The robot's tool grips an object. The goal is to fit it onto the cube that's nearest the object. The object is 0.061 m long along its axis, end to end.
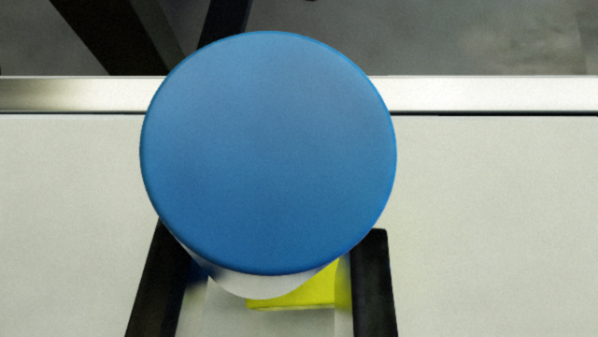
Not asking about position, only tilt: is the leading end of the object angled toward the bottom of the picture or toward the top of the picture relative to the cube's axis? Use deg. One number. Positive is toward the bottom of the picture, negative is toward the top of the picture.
-1

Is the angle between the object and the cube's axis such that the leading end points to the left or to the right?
left

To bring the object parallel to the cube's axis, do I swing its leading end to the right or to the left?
right

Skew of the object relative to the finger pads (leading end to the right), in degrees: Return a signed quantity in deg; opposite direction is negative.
-3

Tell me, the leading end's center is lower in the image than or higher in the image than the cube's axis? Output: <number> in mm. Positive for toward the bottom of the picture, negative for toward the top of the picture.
-2.2

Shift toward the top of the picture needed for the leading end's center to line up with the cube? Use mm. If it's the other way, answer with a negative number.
-2.2

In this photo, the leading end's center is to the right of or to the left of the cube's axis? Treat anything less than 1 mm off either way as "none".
left

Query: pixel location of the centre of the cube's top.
(302, 245)

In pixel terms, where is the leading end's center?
(261, 232)

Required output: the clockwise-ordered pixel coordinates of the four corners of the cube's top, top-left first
(242, 191), (355, 185), (366, 303), (244, 309)

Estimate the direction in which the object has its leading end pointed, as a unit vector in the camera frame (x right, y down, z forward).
[-0.10, 0.29, 0.95]

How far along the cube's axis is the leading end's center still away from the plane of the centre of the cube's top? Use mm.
Unclear from nearly end-on: probably 0 to 10 mm. A look from the side would settle it.

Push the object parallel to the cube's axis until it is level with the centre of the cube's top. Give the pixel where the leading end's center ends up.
(262, 236)

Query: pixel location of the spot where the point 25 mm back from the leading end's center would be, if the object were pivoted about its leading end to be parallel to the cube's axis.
(248, 207)
